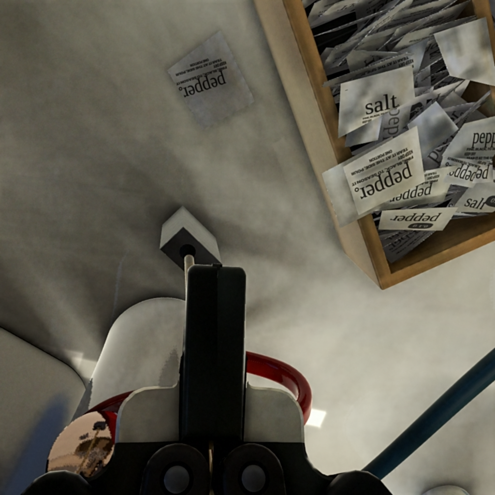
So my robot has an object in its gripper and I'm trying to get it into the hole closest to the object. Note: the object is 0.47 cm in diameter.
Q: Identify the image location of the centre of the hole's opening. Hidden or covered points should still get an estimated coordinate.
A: (187, 251)
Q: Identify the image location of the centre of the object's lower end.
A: (189, 258)
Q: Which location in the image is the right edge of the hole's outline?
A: (195, 251)
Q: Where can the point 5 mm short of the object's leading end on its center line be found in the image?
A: (189, 261)
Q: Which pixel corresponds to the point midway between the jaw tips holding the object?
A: (217, 281)
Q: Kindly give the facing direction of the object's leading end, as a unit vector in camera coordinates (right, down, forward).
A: [-0.14, -0.33, 0.94]
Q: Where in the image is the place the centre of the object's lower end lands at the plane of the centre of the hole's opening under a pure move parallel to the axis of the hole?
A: (188, 255)
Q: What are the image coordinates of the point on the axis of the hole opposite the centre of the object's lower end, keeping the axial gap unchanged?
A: (187, 255)
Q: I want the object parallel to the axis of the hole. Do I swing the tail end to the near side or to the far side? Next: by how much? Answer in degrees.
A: 0.7 deg to the near side
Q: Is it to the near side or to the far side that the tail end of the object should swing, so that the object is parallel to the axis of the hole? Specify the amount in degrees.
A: 0.7 deg to the near side
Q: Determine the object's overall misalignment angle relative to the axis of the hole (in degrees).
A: 0.7
